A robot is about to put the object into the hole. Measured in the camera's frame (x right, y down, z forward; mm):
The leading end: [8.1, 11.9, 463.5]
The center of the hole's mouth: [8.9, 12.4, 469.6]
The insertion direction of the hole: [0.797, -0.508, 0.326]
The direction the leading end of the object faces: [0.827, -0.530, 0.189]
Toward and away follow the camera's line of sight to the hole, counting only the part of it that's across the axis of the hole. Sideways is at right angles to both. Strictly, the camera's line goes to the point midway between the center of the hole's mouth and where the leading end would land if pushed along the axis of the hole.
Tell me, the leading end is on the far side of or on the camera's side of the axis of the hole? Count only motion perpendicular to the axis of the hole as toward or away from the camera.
Camera's side

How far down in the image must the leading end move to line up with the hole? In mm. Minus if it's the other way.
+1

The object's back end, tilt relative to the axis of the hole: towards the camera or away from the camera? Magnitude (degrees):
8° away
